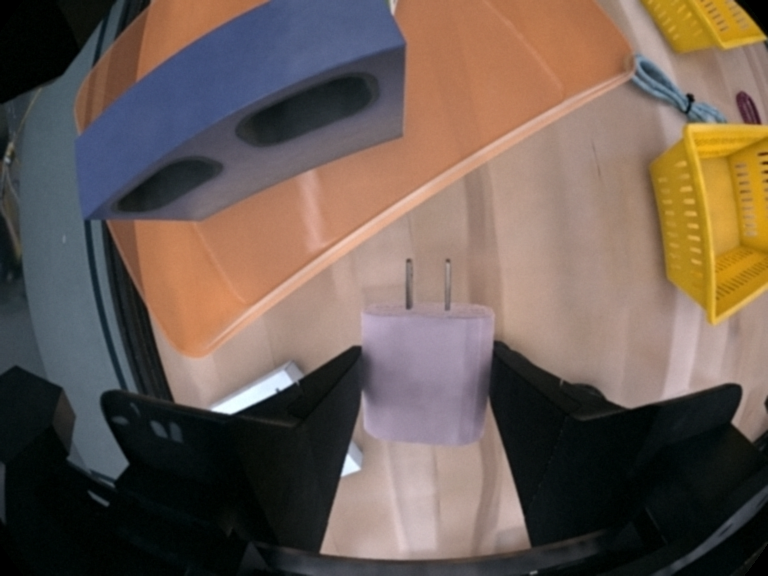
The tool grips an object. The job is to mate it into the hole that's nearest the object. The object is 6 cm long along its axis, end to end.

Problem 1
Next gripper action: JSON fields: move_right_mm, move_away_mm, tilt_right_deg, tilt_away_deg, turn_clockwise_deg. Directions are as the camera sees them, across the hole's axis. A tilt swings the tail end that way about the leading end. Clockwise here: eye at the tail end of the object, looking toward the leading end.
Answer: {"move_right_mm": -21.7, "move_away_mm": 0.0, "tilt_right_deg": 18, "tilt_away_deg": 3, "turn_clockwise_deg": 0}

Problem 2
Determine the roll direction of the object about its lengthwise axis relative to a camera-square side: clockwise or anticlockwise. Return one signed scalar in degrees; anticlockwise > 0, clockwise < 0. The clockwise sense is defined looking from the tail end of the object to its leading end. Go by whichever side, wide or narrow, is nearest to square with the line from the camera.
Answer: +5.6

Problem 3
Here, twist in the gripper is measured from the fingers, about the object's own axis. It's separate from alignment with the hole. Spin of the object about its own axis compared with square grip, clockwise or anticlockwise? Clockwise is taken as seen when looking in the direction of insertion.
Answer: Anticlockwise
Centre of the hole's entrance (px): [309, 112]
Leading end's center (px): [428, 258]
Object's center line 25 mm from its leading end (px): [427, 333]
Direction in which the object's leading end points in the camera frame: [0.00, -1.00, -0.10]
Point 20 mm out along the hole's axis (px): [325, 162]
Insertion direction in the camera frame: [-0.32, -0.94, -0.14]
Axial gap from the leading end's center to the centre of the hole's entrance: 61.0 mm
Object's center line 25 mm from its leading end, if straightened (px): [450, 328]
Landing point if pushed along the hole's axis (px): [369, 91]
